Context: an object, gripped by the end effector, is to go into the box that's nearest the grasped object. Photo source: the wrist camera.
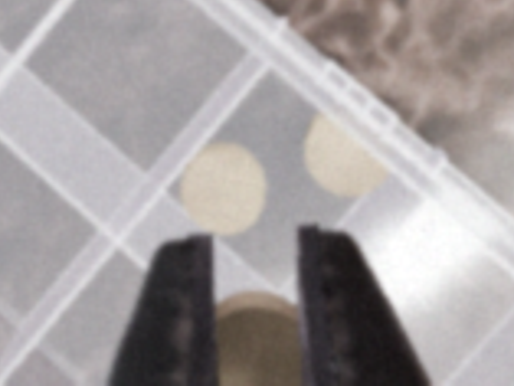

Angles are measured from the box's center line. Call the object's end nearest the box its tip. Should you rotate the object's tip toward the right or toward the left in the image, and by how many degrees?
Toward the right, 7°
